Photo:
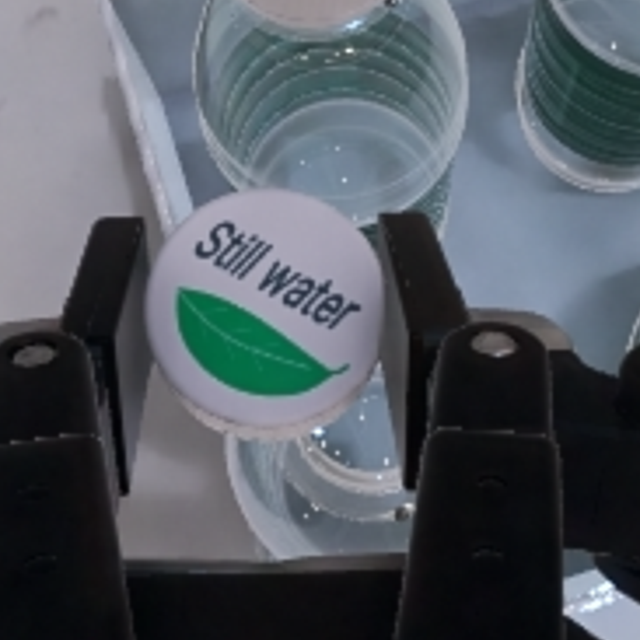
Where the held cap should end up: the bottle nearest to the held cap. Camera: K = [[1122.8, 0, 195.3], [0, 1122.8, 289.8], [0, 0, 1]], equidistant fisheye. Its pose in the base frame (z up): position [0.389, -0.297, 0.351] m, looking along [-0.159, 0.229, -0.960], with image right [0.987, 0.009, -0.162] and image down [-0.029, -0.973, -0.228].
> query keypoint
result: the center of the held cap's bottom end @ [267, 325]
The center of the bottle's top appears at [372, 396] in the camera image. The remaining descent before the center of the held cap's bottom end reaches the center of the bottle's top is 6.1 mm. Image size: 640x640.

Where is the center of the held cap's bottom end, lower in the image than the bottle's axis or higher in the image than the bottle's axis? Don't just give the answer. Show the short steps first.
Lower end at [267, 325], bottle at [372, 396]
Gap along the axis ≈ 6.1 mm
Pushed straight on, it lands at [271, 333]
Its miss has a component of 65.9 px up in the image
Scale that way ≈ 6.81 px/mm
Offset = 65.9 / 6.81 = 9.7 mm
So: Higher

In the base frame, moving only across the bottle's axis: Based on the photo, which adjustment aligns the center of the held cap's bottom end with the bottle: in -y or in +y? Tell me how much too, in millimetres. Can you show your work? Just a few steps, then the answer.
Move right ≈ 14.5 mm, along [1.00, 0.01, 0.00]
Move down in the image ≈ 9.7 mm, along [0.01, -1.00, 0.00]
y: 14.5 × 0.01 + 9.7 × -1.0 = -9.6 mm
So: -y, 9.6 mm

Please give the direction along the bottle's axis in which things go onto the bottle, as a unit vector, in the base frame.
[0.00, 0.00, -1.00]

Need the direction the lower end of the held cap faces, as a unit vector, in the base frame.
[-0.09, 0.02, -1.00]

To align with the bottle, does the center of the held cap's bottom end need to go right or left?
Right

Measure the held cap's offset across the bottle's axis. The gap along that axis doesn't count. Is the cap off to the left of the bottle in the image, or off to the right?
It's off to the left.

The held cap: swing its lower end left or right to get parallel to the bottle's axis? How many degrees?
Right, 5 degrees

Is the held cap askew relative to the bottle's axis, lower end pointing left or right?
Left

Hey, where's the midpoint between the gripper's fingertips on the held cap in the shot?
[264, 281]

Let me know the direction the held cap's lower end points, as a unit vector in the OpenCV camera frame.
[0.07, 0.21, 0.98]

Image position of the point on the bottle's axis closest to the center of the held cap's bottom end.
[372, 390]
